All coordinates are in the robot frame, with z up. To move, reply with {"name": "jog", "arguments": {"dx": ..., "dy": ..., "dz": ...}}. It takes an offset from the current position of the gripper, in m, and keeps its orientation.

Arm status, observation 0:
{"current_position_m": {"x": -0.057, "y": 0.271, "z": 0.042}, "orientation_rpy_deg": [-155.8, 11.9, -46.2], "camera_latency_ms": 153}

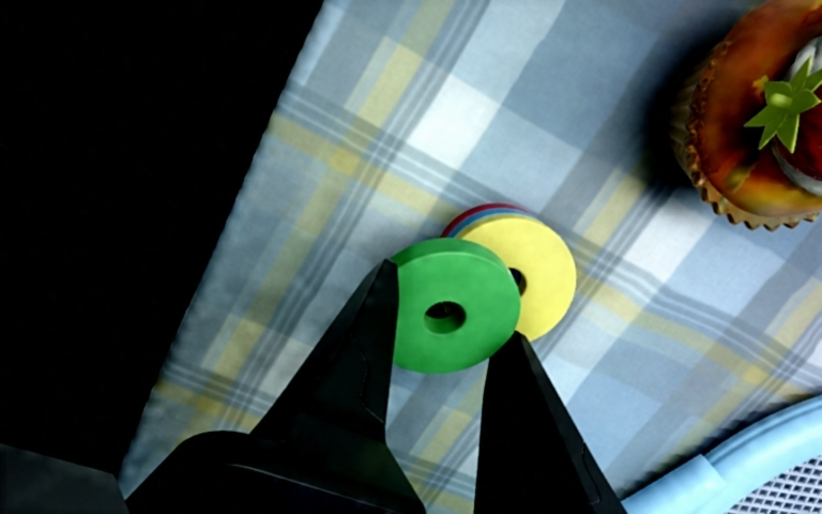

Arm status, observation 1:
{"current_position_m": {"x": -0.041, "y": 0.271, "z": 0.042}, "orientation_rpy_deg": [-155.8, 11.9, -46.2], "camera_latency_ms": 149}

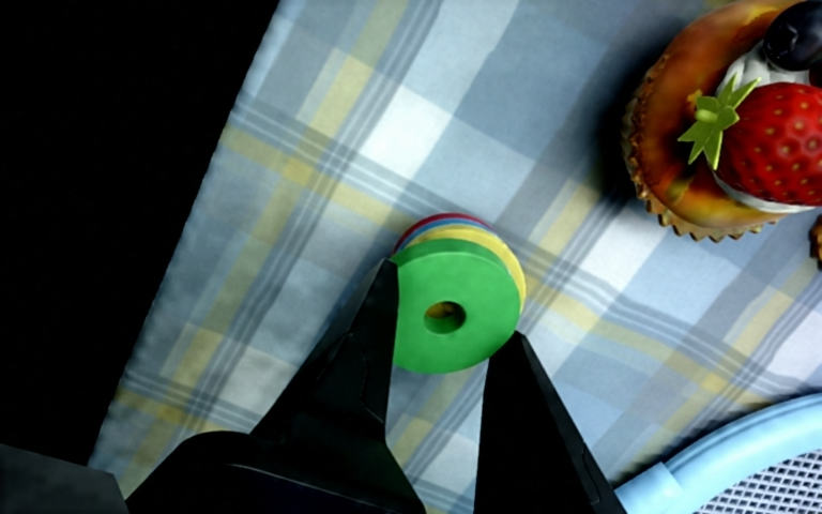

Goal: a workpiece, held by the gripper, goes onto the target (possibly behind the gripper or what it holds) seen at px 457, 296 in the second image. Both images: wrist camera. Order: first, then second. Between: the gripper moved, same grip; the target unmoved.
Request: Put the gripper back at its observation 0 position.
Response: {"name": "jog", "arguments": {"dx": -0.016, "dy": 0.000, "dz": 0.000}}
